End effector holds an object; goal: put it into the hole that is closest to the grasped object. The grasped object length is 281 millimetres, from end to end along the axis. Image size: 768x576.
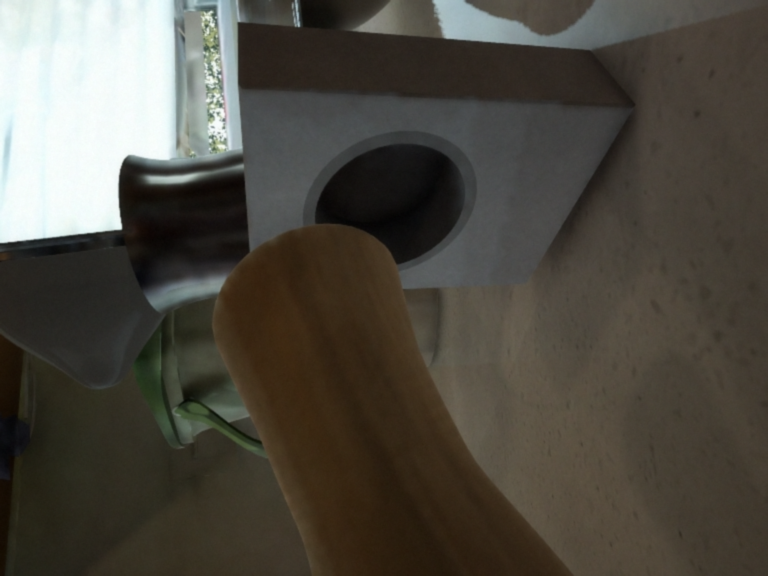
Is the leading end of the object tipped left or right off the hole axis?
left
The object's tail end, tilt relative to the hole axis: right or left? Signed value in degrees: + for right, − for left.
14
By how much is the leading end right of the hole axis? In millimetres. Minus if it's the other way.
-25.1
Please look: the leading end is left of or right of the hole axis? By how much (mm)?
left, 25.1 mm
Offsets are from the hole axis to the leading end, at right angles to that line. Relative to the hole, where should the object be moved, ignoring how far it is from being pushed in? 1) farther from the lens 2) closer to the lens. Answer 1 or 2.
1
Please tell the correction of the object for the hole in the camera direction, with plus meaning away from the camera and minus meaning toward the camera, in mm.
+10.7 mm
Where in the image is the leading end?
(302, 291)
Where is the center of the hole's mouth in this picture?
(390, 213)
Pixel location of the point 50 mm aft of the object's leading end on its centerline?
(395, 507)
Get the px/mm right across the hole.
3.6
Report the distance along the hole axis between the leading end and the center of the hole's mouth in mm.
29.5 mm
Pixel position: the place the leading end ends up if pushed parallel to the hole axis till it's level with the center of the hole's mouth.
(293, 201)
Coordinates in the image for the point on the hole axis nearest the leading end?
(412, 297)
